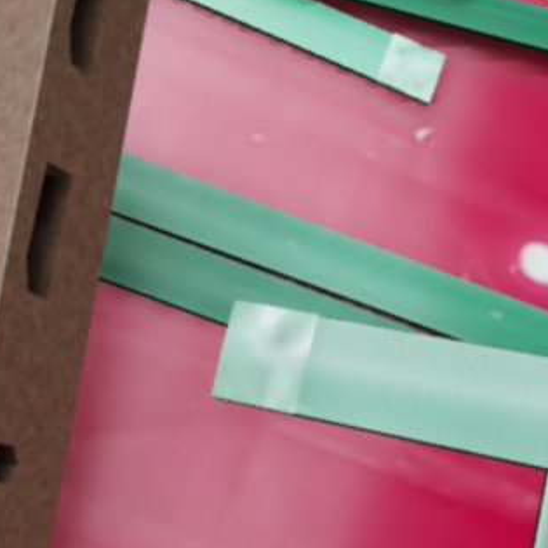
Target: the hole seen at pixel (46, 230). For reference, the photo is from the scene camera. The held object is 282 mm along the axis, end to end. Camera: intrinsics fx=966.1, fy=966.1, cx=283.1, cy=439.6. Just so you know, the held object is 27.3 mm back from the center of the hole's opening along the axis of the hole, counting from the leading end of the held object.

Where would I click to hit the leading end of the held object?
(223,348)
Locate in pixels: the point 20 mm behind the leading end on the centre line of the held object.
(345,372)
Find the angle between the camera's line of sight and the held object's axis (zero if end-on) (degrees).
66
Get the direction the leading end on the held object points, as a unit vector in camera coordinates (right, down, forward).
[-0.92, -0.21, 0.33]
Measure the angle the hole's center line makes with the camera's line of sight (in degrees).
48
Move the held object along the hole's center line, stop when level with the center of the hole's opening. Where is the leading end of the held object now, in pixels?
(85,338)
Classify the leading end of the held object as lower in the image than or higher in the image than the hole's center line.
Lower
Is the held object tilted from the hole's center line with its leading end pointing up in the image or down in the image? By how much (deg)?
7° up
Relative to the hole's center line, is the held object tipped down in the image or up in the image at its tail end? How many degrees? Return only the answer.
7° down
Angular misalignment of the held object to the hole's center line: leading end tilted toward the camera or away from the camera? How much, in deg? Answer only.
7° toward
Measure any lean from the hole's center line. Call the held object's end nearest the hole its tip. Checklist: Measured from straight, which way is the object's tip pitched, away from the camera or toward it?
The tip is pitched 7° toward the camera.
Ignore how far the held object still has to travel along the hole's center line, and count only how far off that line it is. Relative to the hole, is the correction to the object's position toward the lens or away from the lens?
Toward the lens
